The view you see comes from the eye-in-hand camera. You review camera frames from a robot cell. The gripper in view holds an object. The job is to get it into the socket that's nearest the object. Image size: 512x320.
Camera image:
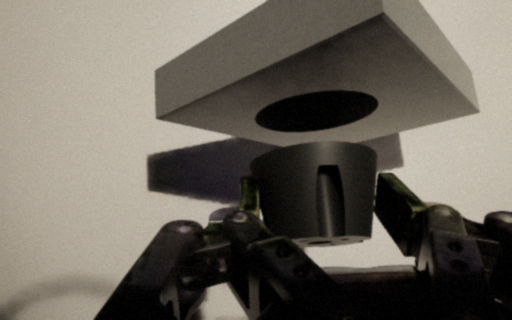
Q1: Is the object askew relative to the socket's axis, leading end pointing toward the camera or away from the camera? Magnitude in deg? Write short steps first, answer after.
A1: If it were straight, the object would be seen about 80° from end-on
It's seen about 72° from end-on
Its back end leans 80 - 72 = 8° toward the camera, so its leading end points away from the camera
So: Away, 8 degrees
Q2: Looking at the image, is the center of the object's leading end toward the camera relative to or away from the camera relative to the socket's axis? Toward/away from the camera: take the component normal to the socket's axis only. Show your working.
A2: Leading end at [311, 165], socket at [315, 114]
Gap along the axis ≈ 28.7 mm
Pushed straight in, it lands at [305, 110]
Its miss has a component of 5.1 px toward the camera
Scale that way ≈ 0.61 px/mm
Offset = 5.1 / 0.61 = 8.4 mm
So: Toward
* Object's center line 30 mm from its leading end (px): [318, 225]
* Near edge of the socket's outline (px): [313, 92]
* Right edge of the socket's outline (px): [377, 106]
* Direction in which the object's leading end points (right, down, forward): [-0.05, -0.94, 0.33]
